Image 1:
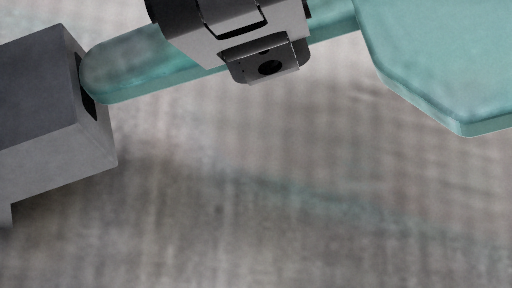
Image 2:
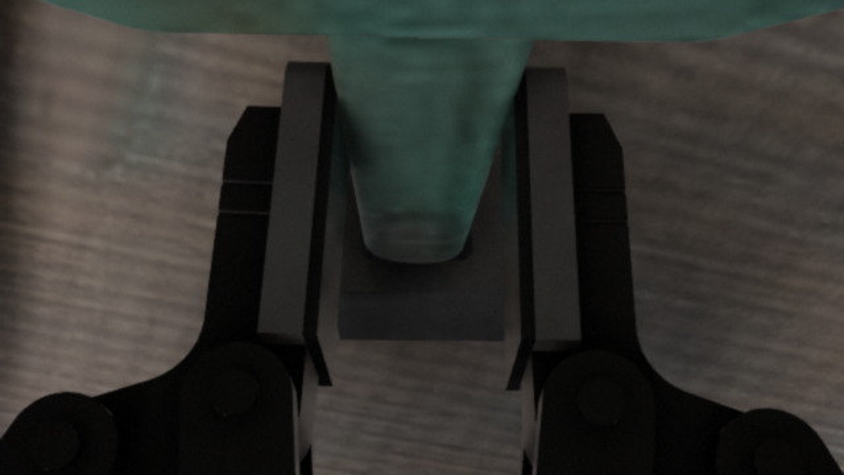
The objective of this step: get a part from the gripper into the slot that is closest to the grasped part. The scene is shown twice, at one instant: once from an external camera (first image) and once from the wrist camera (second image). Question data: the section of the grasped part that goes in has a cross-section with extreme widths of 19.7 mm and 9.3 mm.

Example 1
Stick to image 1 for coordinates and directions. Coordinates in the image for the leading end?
(83, 82)
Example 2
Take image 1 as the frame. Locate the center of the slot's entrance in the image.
(85, 86)
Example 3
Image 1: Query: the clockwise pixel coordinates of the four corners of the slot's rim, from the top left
(73, 48), (88, 66), (98, 123), (83, 107)
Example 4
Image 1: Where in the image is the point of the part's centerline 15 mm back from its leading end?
(131, 65)
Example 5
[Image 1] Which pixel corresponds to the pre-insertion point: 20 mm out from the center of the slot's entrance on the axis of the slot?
(149, 63)
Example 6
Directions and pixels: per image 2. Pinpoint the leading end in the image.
(415, 242)
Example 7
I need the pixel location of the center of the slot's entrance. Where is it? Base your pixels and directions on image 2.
(416, 233)
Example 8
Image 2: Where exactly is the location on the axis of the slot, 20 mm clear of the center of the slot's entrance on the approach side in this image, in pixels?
(417, 192)
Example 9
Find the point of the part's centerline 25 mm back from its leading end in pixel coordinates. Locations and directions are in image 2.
(418, 190)
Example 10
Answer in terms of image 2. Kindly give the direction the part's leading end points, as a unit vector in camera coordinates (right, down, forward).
[-0.03, 0.34, 0.94]
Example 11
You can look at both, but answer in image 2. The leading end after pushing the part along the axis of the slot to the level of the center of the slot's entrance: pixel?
(415, 242)
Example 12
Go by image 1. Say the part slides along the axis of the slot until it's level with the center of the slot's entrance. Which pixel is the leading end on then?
(83, 82)
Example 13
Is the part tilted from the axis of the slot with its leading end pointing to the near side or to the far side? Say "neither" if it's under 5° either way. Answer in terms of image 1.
neither
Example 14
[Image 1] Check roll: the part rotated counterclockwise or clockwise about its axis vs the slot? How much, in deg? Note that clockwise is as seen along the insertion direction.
1° clockwise
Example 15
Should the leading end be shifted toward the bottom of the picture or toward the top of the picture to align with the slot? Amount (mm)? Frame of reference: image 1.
1 mm down
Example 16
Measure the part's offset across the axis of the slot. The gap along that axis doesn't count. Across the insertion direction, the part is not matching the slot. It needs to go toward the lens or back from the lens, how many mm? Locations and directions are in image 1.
Back from the lens, 1 mm.
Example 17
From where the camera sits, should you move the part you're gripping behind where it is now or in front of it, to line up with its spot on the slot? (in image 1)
Behind
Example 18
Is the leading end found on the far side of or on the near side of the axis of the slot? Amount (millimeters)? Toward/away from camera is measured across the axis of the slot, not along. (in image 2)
2 mm to the near side
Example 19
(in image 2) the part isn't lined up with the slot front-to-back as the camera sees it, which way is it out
forward, toward the camera
